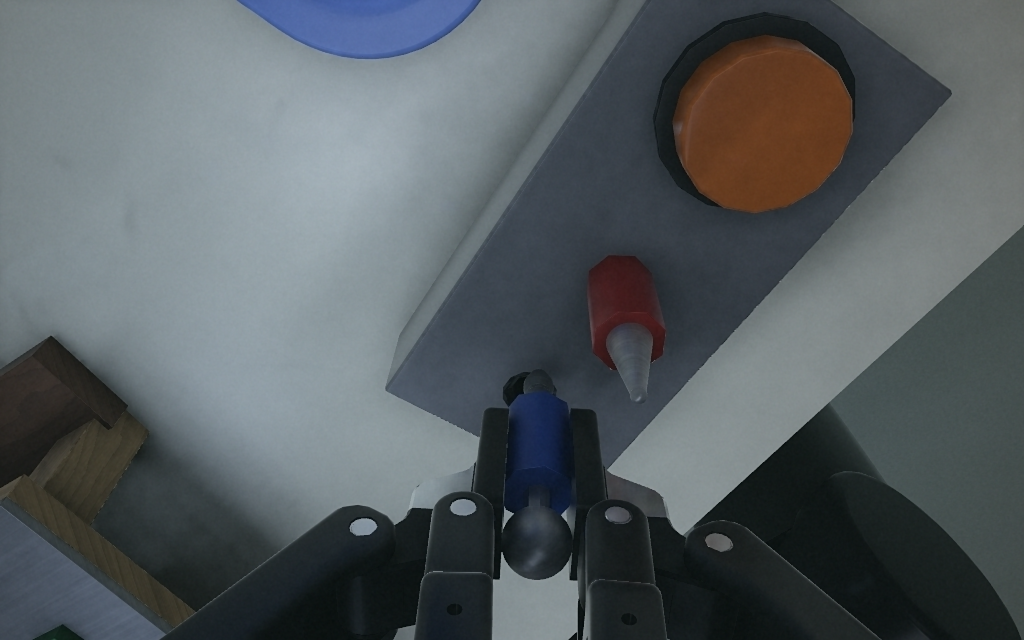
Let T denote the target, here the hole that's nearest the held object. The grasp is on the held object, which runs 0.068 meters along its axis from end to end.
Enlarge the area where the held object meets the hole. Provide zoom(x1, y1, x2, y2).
zoom(430, 280, 620, 470)
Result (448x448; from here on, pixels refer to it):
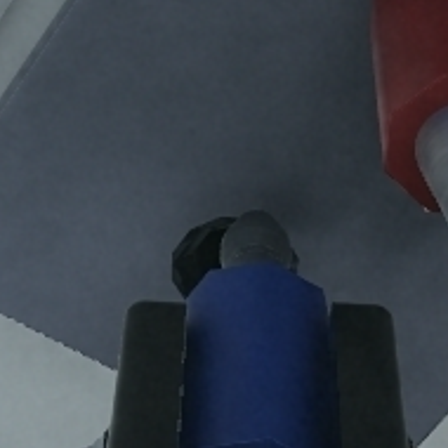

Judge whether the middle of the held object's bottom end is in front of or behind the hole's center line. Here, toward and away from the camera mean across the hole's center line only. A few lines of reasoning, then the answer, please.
Leading end at (256, 226), hole at (234, 269)
Gap along the axis ≈ 3.2 mm
Pushed straight in, it lands at (256, 210)
Its miss has a component of 58.5 px toward the viewer
Scale that way ≈ 6.9 px/mm
Offset = 58.5 / 6.9 = 8.5 mm
Final answer: In front

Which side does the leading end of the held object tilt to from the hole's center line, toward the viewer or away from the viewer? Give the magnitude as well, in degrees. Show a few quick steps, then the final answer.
Leading end at (256, 226)
30 mm back along its center line: (254, 396)
If it were straight, that would be at (256, 397)
The difference has a component of 1.3 px toward the viewer
At about 7.56 px/mm, that's 1.3 / 7.56 = 0.2 mm
Its back end leans asin(0.2 / 30) = 0° that way
Final answer: 0°

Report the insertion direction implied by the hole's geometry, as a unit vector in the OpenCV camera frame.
[0.03, -0.52, 0.85]

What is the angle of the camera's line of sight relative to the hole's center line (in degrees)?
37°

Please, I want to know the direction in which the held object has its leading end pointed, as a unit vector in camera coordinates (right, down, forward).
[0.03, -0.52, 0.86]

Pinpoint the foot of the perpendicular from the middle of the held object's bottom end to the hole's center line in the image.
(234, 285)
